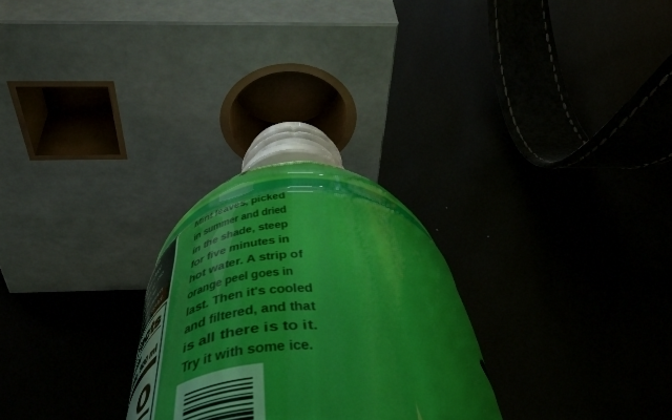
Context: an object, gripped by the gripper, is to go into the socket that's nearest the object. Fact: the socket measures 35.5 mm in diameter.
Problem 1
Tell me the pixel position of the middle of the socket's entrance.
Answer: x=288, y=121

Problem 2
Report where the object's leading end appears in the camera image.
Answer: x=291, y=160

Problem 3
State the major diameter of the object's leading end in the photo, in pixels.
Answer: 90

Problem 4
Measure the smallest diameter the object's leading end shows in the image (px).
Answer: 77

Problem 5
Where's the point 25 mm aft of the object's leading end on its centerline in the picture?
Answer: x=294, y=210

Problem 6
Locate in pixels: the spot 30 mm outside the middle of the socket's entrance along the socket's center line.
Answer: x=293, y=189

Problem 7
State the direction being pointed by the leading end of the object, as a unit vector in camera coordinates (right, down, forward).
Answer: [-0.07, -0.57, 0.82]

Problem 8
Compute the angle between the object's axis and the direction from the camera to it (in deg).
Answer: 30.8

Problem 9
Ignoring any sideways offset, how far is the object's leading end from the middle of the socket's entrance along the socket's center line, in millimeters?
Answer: 18 mm

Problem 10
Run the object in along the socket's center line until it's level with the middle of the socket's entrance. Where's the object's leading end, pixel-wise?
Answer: x=289, y=121

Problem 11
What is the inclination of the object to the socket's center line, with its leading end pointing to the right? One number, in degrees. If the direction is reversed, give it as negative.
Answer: +0.4

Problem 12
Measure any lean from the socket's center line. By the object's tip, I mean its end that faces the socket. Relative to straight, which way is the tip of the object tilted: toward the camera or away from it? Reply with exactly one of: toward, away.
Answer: away
